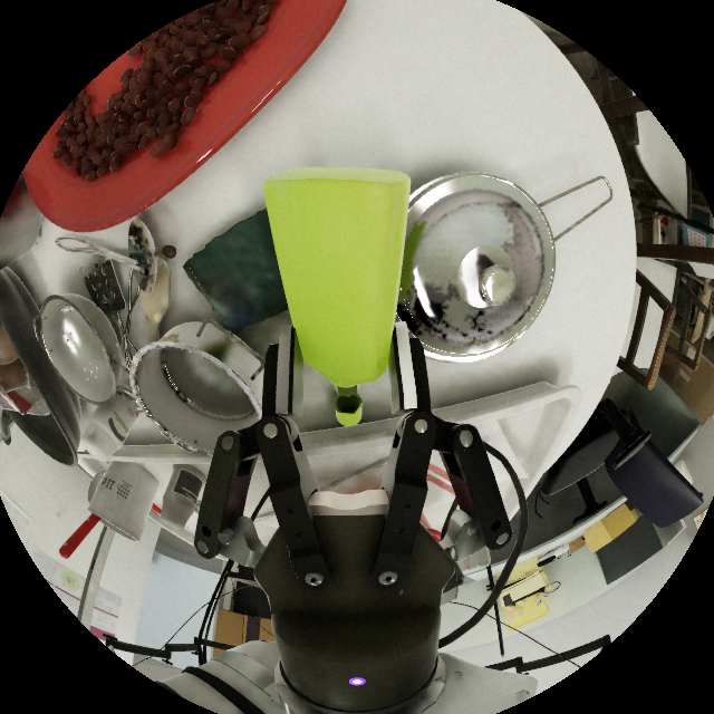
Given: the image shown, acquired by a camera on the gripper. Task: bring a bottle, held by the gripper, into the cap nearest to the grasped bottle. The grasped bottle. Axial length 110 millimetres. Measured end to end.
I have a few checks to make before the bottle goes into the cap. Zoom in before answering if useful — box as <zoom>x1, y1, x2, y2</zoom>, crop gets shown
<zoom>270, 280, 450, 460</zoom>
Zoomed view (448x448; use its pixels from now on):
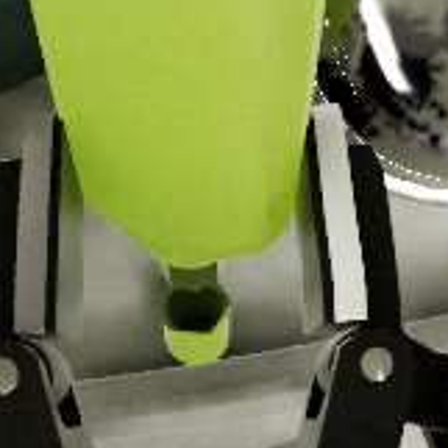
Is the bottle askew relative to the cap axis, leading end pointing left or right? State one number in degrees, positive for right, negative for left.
-1
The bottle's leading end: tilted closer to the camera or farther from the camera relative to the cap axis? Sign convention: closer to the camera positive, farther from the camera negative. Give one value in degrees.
-6
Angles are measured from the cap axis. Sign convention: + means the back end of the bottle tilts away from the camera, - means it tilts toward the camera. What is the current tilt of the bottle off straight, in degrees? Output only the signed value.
-6
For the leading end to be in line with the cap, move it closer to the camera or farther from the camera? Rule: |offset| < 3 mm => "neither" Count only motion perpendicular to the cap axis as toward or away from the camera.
farther
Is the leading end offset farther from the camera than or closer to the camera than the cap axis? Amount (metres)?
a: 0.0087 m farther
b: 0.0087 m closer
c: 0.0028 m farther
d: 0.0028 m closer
b
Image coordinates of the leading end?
(191, 264)
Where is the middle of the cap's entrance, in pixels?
(194, 307)
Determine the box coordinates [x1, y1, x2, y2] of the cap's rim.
[164, 283, 224, 332]
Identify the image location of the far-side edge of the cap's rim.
(192, 283)
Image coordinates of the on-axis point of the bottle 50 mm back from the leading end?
(181, 105)
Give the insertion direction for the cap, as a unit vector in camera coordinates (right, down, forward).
[0.03, 0.70, 0.72]
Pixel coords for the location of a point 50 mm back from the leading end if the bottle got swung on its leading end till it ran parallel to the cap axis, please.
(175, 85)
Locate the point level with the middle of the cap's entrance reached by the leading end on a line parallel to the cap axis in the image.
(198, 333)
